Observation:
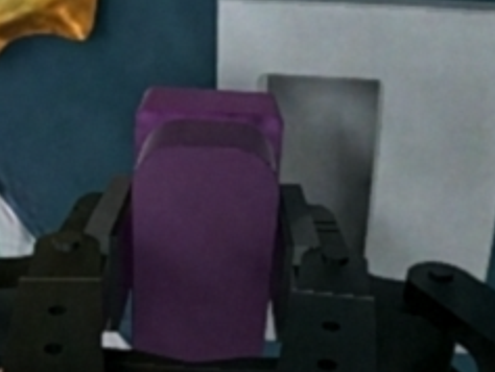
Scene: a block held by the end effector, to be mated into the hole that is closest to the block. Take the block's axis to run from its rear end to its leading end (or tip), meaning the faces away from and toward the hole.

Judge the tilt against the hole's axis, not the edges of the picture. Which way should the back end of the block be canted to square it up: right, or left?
It should be canted left.
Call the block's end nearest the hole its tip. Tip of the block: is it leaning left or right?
Left.
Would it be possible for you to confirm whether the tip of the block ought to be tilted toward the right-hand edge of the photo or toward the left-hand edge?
It ought to be tilted toward the right-hand edge.
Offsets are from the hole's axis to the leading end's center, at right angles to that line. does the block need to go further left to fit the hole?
no
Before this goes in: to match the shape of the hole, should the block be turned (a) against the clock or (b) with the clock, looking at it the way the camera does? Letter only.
a
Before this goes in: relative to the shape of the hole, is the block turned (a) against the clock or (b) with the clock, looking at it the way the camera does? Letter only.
b
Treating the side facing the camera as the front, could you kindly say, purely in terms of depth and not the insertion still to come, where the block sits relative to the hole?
Behind it
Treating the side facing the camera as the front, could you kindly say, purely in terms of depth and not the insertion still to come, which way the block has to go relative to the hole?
Toward the front
